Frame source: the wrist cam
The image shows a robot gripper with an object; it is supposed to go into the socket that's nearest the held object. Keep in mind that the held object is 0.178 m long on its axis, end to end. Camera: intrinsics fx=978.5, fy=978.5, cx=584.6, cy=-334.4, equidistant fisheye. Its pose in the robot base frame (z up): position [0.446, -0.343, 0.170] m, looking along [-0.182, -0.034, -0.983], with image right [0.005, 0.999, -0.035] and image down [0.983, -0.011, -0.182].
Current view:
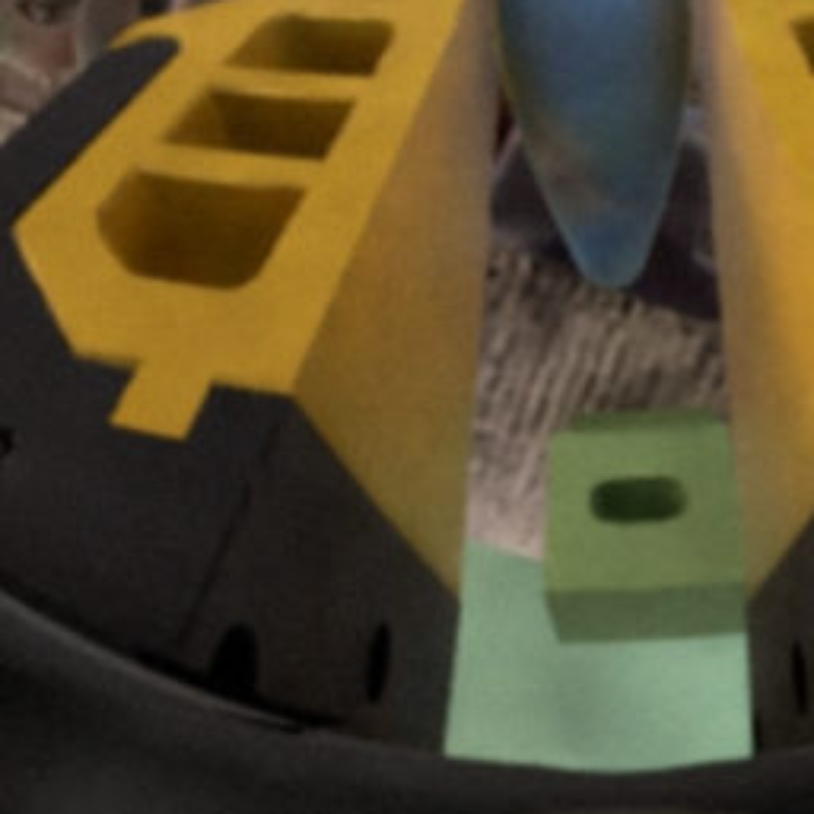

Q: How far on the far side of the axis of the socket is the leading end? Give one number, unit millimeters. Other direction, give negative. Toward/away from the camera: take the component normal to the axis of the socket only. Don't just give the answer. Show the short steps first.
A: Leading end at (613, 280), socket at (638, 499)
Gap along the axis ≈ 41.7 mm
Pushed straight in, it lands at (632, 457)
Its miss has a component of 42.7 px farther from the camera
Scale that way ≈ 5.31 px/mm
Offset = 42.7 / 5.31 = 8.0 mm
Answer: +8.0
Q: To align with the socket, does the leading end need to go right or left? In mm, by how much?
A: 0.2 mm right
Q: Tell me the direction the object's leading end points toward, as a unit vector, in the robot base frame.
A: [0.91, 0.04, -0.41]
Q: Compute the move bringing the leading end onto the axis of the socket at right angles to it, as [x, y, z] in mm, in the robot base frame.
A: [2.8, 0.8, 7.5]
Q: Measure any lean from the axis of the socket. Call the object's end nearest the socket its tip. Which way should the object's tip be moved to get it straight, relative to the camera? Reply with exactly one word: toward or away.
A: toward
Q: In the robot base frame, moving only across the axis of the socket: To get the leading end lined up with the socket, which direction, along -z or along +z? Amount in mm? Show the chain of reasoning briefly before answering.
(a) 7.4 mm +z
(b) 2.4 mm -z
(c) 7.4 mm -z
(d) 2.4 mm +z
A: Move right ≈ 0.2 mm, along [-0.09, 0.99, -0.05]
Move farther from the camera ≈ -8.0 mm, along [-0.36, -0.08, -0.93]
z: 0.2 × -0.05 + -8.0 × -0.93 = 7.4 mm
Answer: a
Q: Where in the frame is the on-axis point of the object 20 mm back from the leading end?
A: (604, 167)
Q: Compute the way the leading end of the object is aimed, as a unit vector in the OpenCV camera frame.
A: [0.06, 0.97, 0.24]
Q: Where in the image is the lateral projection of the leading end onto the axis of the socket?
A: (620, 327)
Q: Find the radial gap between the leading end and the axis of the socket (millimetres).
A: 8.0
